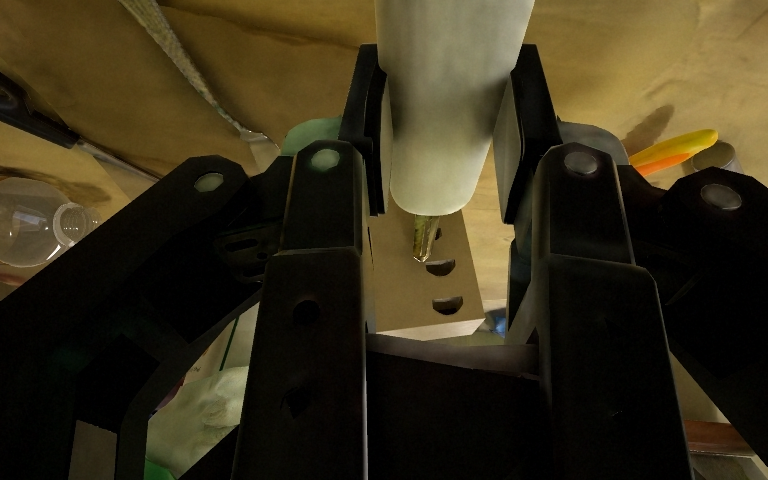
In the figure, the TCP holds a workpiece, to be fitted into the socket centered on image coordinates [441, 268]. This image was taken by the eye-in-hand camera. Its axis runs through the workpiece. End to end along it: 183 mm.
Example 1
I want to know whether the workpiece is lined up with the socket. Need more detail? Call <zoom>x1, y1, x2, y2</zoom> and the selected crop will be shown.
<zoom>380, 210, 480, 310</zoom>
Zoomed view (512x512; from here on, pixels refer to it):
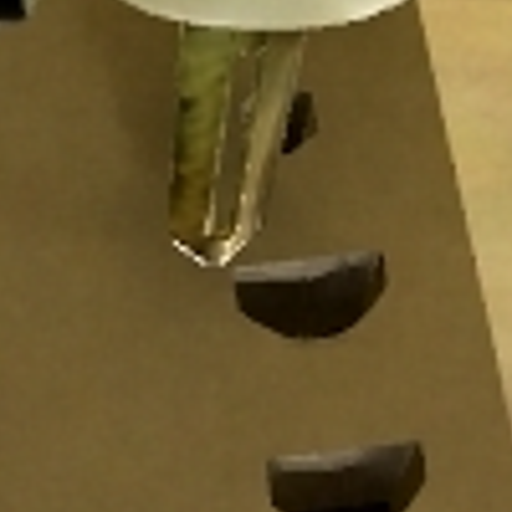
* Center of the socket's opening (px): (313, 298)
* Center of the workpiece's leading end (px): (215, 262)
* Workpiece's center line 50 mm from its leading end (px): (243, 44)
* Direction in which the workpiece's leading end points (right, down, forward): [0.04, 0.39, 0.92]
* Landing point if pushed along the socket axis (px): (215, 267)
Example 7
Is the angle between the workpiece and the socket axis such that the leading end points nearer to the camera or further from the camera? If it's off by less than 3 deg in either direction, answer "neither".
neither
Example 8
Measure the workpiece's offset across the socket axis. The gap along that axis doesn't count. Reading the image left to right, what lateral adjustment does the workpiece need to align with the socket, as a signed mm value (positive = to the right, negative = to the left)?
+10 mm
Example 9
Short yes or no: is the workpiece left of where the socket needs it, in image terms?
Yes
